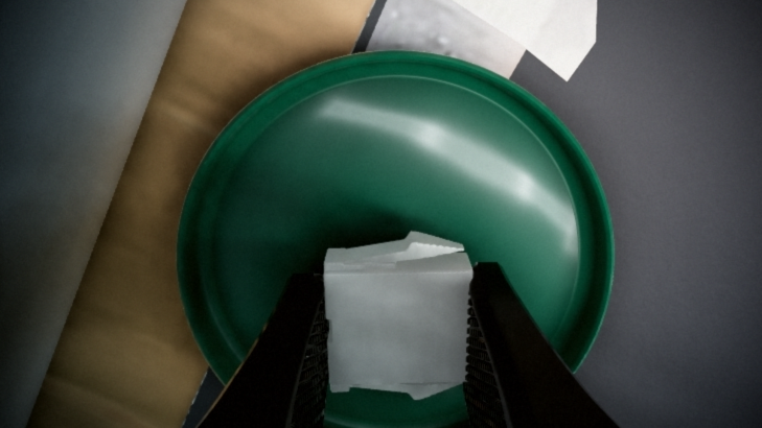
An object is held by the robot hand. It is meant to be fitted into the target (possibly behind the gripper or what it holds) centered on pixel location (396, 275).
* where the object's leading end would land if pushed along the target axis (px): x=398, y=294
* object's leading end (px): x=398, y=307

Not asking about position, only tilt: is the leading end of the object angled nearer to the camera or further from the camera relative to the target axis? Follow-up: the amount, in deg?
0 deg
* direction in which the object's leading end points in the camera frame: [-0.02, -0.27, 0.96]
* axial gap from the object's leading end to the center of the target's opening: 6.0 mm

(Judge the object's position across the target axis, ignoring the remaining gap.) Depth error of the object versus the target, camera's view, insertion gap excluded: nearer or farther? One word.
farther

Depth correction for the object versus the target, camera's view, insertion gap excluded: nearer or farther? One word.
nearer
